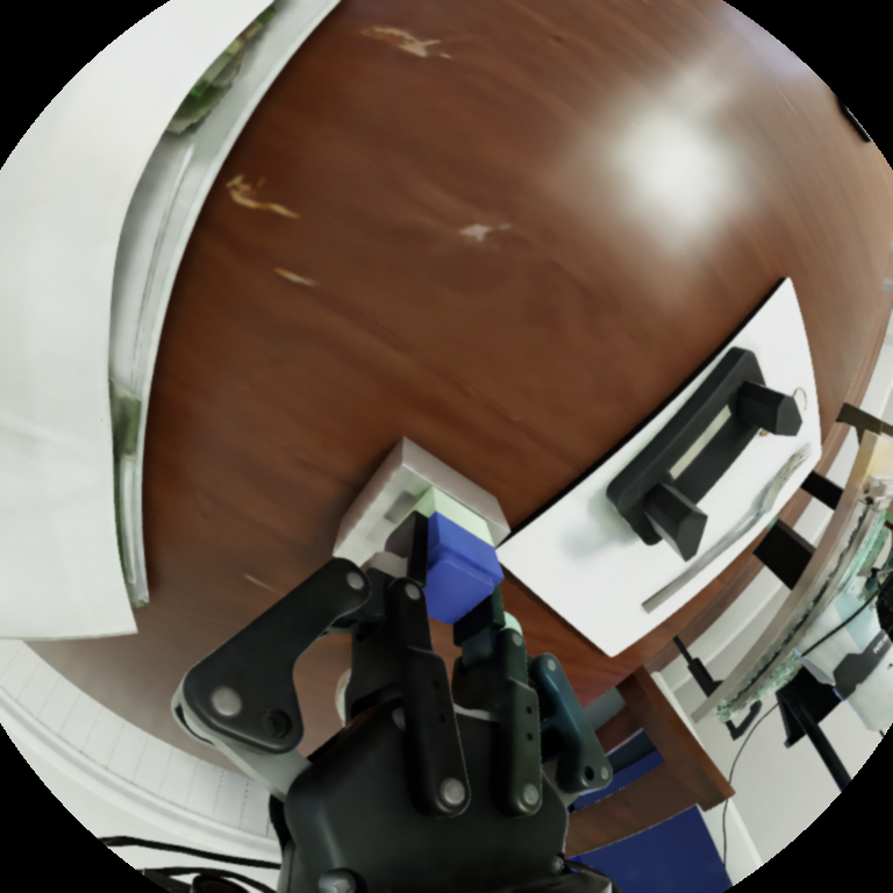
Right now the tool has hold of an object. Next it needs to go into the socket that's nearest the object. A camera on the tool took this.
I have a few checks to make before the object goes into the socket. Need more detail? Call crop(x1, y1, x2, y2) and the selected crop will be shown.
crop(320, 440, 560, 680)
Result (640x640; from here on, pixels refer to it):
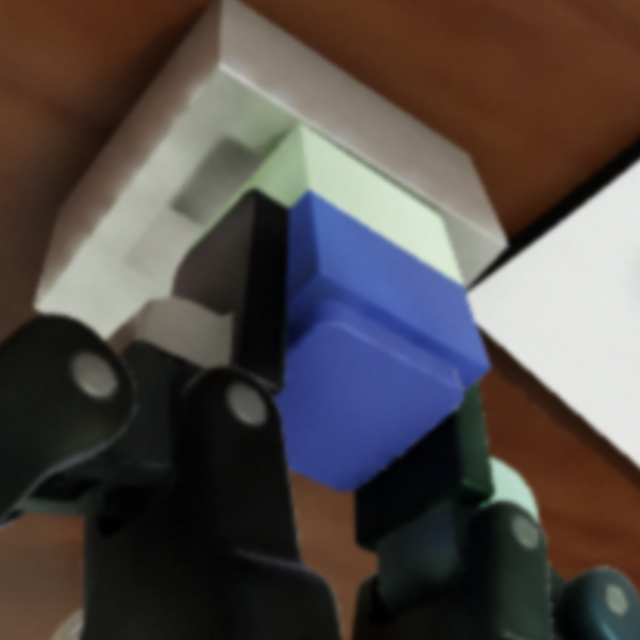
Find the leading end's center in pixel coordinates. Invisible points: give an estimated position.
[313, 233]
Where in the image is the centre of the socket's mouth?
[247, 244]
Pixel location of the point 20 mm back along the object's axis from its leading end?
[323, 306]
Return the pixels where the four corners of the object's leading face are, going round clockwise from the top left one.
[300, 121], [441, 216], [325, 328], [185, 247]
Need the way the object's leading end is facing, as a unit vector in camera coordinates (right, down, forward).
[-0.10, -0.39, 0.92]
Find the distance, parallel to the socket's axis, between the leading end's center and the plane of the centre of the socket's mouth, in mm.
1.7 mm
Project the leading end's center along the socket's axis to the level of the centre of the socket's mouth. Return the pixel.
[313, 227]
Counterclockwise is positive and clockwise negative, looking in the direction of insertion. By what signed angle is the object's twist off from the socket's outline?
-2°
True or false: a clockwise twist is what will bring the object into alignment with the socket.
False
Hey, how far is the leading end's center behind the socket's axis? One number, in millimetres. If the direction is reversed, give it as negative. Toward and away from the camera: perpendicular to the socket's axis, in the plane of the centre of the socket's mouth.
-2.5
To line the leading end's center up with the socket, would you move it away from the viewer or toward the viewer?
Away
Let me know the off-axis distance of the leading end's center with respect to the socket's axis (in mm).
12.1
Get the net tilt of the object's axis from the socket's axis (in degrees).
1
